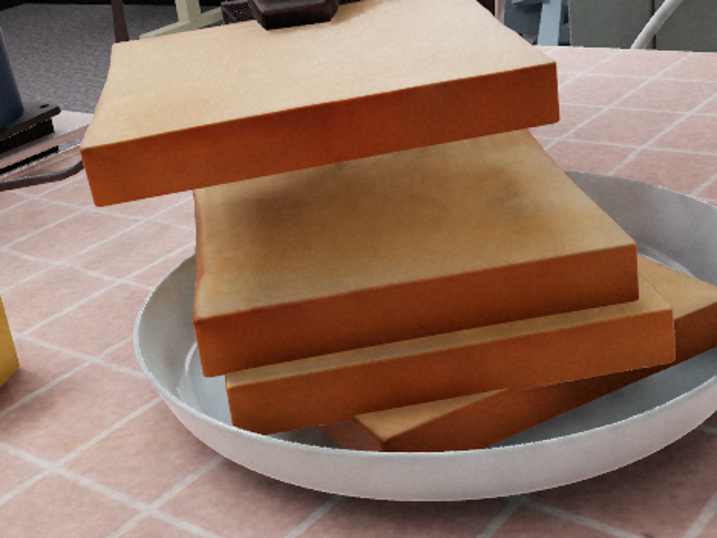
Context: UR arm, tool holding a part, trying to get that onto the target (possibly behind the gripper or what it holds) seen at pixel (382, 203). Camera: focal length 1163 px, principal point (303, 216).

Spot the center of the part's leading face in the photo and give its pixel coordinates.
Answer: (308, 104)

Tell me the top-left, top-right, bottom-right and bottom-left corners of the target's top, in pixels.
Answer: (189, 174), (518, 118), (644, 243), (192, 322)

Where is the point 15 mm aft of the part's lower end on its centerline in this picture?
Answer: (300, 52)

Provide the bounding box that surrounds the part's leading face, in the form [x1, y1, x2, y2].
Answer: [94, 28, 563, 209]

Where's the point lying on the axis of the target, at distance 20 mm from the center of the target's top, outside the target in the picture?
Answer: (374, 137)

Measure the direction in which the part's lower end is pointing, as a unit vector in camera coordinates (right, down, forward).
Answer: [0.16, 0.92, 0.36]

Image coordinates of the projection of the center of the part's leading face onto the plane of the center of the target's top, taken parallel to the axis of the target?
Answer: (324, 205)

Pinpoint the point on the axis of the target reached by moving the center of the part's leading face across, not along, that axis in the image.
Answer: (369, 100)

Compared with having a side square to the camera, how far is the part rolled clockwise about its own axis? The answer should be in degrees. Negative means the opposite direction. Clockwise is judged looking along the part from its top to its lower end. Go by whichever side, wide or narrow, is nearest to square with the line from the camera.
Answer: -3

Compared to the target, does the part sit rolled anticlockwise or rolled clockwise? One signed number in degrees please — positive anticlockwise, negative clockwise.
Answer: -1

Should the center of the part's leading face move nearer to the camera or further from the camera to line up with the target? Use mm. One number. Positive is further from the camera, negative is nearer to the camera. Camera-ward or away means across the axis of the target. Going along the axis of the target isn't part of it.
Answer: -5

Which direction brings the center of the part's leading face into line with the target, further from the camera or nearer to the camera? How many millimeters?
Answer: nearer, 5 mm
